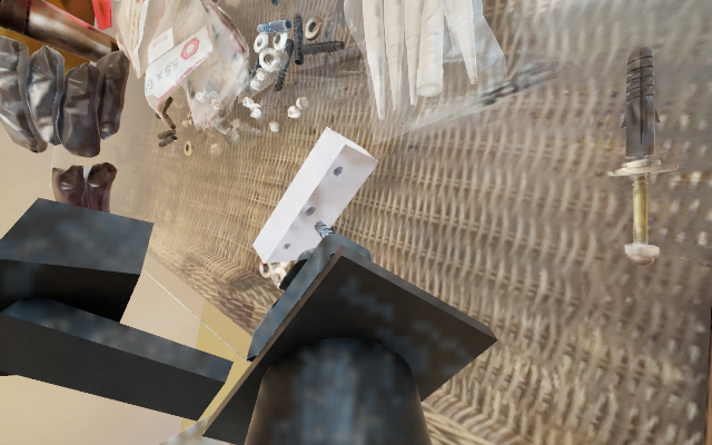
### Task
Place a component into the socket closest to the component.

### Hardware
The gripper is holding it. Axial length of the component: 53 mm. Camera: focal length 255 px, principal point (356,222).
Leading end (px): (318,224)
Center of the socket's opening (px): (310,211)
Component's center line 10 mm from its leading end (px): (325,232)
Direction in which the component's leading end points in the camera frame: [-0.60, -0.65, 0.47]
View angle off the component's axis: 57 degrees
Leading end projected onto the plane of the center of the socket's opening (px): (308,212)
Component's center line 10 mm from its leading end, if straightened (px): (325,232)
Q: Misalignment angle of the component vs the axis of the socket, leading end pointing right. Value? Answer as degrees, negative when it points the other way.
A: 0
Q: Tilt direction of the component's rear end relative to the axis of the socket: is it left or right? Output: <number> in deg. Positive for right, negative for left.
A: 0
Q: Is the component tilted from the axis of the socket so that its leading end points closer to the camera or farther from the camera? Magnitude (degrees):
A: Unclear from this view: probably between 15 degrees closer and 13 degrees farther. A closer look or another angle would help.
